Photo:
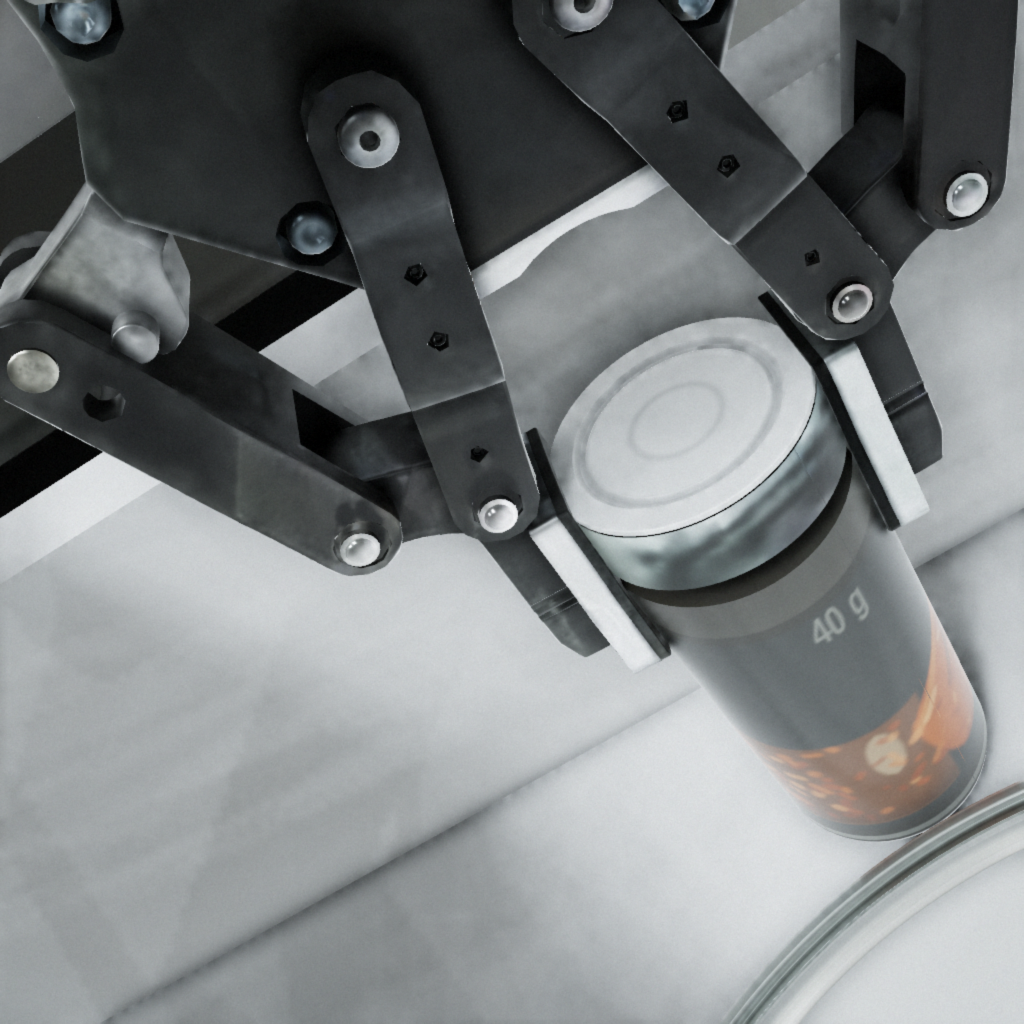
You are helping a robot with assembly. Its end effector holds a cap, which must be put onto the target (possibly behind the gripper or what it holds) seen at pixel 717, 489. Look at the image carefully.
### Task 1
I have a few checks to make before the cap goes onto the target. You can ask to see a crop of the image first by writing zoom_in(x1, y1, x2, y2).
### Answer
zoom_in(420, 210, 970, 760)
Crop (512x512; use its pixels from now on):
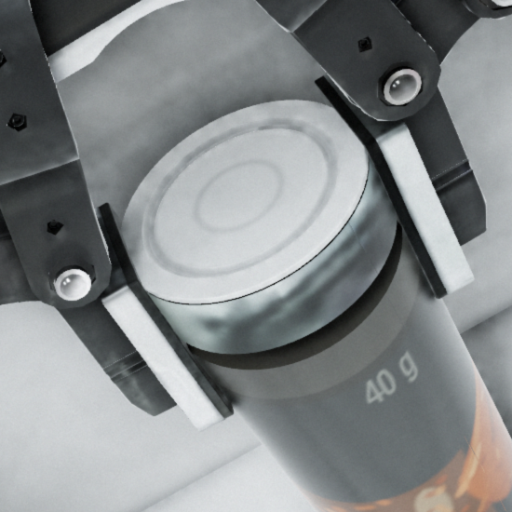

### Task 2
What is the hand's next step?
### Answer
Swing the cap's top 7° closer to the camera, pivoting on its leading end. Then push it straight on.

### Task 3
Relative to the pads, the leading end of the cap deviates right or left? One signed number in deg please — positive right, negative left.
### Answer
1

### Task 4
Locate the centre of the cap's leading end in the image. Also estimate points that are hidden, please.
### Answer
(271, 250)

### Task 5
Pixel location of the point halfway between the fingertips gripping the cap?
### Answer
(320, 332)

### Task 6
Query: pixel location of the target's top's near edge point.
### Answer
(331, 346)

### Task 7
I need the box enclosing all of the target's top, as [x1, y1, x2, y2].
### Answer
[161, 159, 402, 369]

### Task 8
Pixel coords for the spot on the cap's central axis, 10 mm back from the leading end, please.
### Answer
(245, 207)

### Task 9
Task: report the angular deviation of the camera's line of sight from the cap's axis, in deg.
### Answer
49°

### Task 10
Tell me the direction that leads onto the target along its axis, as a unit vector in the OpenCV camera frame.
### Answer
[0.46, 0.55, 0.69]

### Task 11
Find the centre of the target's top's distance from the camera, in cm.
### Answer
20.3 cm

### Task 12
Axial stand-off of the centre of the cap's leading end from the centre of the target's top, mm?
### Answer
2.9 mm

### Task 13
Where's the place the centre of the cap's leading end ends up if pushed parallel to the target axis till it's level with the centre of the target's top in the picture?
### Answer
(278, 260)

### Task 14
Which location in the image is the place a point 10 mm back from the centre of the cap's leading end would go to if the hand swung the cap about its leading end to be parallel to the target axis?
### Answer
(247, 212)
